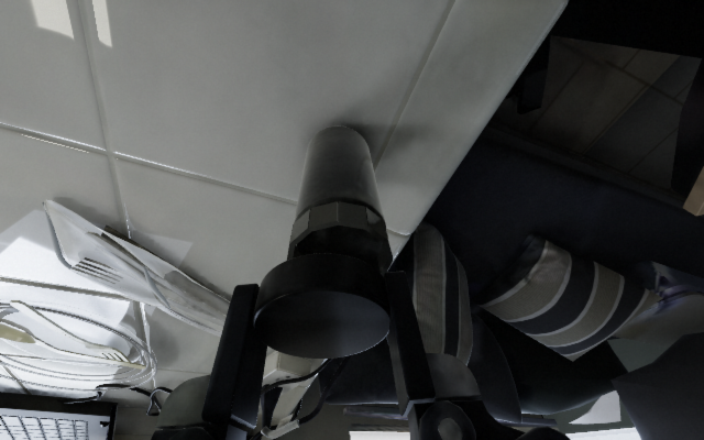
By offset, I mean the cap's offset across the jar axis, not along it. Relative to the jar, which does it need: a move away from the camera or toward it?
toward

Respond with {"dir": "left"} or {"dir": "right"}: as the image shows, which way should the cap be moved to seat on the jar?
{"dir": "right"}
